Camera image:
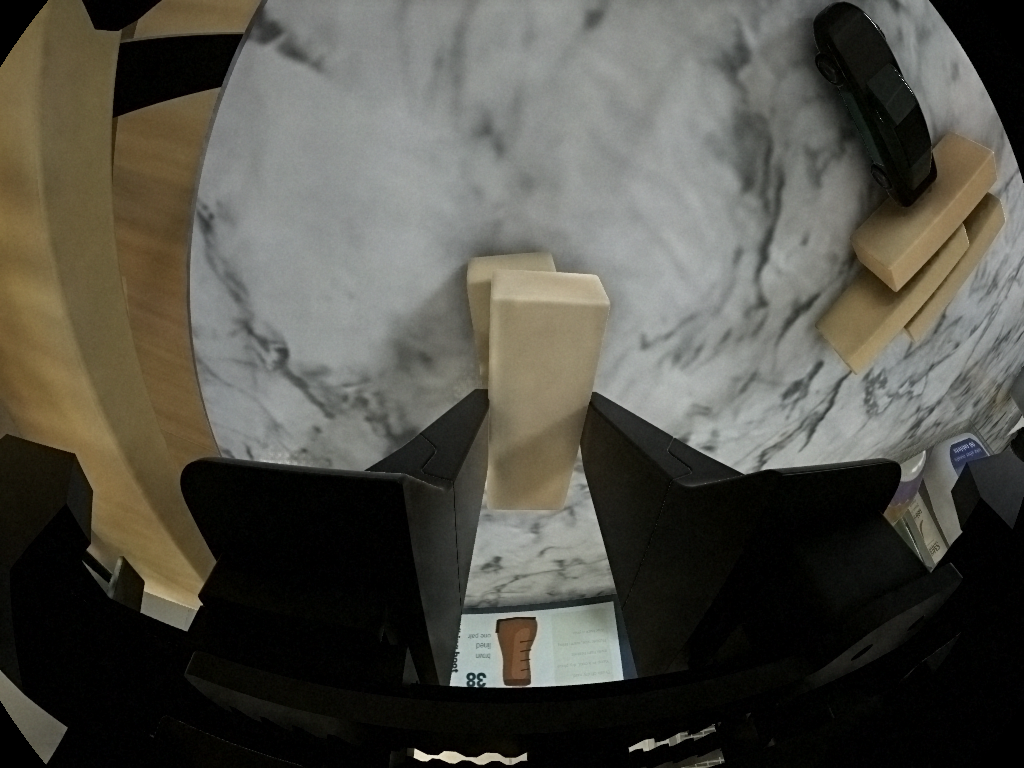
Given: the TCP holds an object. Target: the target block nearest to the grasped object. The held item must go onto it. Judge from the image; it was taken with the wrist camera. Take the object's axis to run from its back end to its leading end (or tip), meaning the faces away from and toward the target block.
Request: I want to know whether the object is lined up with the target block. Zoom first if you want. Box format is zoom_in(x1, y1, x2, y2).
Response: zoom_in(370, 130, 850, 610)
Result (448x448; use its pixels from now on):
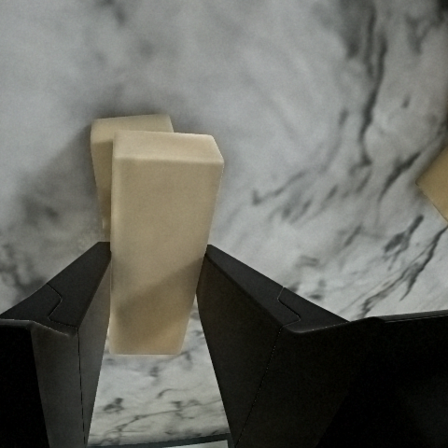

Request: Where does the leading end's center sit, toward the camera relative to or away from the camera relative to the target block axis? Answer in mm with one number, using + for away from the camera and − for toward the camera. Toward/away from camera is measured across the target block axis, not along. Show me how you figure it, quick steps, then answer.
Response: Leading end at (152, 246), target block at (140, 235)
Gap along the axis ≈ 12.4 mm
Pushed straight on, it lands at (149, 219)
Its miss has a component of 14.9 px toward the camera
Scale that way ≈ 2.25 px/mm
Offset = 14.9 / 2.25 = 6.6 mm
Final answer: -6.6

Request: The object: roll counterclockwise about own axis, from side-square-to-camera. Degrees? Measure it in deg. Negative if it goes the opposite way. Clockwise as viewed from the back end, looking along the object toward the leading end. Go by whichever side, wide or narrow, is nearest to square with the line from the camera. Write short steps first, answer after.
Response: Across its leading end, its midline runs from (111, 245) to (192, 247)
Square to the camera, that would run from (111, 249) to (193, 242)
So it's rolled about 9° clockwise
Final answer: -9

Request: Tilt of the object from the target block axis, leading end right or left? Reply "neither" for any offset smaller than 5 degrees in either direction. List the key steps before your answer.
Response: Leading end at (152, 246)
10 mm back along its center line: (154, 269)
If it were straight, that would be at (154, 270)
The difference has a component of 0.5 px left
At about 3.52 px/mm, that's 0.5 / 3.52 = 0.1 mm
Its back end leans asin(0.1 / 10) = 1° that way, so its leading end points right
Final answer: neither

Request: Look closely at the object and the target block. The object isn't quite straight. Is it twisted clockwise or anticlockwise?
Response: clockwise

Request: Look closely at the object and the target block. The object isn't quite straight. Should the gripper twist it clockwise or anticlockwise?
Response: anticlockwise

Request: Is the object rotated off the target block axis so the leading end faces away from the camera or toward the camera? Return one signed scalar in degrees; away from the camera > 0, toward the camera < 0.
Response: 4

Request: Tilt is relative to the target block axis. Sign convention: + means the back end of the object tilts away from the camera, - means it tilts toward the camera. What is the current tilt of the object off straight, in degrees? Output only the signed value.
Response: -4
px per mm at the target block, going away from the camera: 2.2
